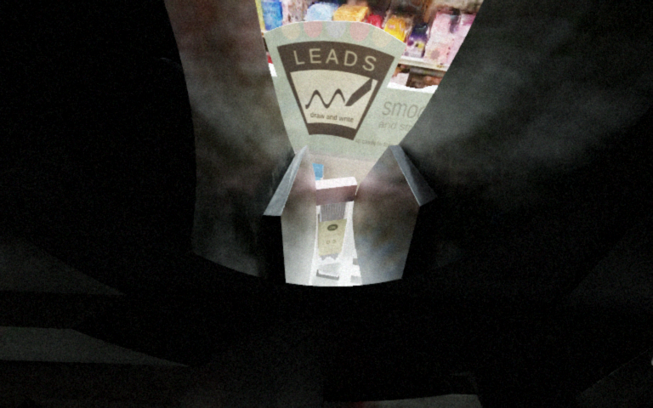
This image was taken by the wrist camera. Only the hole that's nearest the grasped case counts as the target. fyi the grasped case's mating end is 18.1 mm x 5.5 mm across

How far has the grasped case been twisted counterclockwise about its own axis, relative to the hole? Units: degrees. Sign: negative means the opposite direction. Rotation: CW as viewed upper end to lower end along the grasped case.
20.2
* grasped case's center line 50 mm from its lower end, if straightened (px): (330, 220)
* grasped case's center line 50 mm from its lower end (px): (332, 215)
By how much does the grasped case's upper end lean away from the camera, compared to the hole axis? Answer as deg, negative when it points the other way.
3.3
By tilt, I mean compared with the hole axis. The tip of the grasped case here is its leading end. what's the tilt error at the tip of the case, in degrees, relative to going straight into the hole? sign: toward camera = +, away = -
+3.3°
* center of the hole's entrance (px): (327, 274)
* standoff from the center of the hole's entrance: 27.6 mm
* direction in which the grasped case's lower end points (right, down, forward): [-0.03, 0.63, 0.78]
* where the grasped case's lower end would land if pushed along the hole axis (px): (327, 274)
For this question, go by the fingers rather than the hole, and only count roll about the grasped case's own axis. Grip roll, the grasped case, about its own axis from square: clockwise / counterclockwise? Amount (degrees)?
counterclockwise, 12.0 degrees
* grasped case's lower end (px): (328, 260)
